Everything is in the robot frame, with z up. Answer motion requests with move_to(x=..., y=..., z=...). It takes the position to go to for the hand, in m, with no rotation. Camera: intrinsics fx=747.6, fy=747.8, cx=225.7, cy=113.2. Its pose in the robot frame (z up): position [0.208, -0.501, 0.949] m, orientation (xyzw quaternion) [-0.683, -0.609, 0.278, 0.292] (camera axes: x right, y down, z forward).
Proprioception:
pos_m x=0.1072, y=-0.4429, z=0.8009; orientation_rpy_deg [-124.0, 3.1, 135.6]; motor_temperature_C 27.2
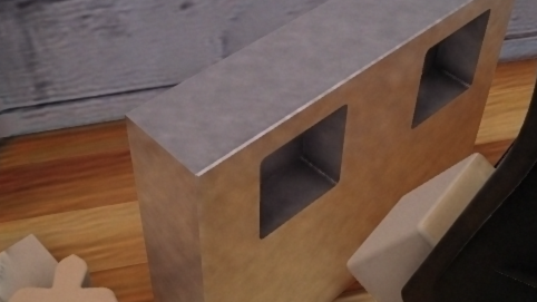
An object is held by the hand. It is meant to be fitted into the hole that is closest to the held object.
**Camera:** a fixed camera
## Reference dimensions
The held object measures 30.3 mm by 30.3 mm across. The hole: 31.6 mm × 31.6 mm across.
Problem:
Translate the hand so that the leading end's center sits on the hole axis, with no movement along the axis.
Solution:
move_to(x=0.1090, y=-0.4454, z=0.7904)

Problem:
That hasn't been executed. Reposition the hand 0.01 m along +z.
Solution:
move_to(x=0.1072, y=-0.4429, z=0.8109)

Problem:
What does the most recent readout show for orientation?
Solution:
[-124.0, 3.1, 135.6]
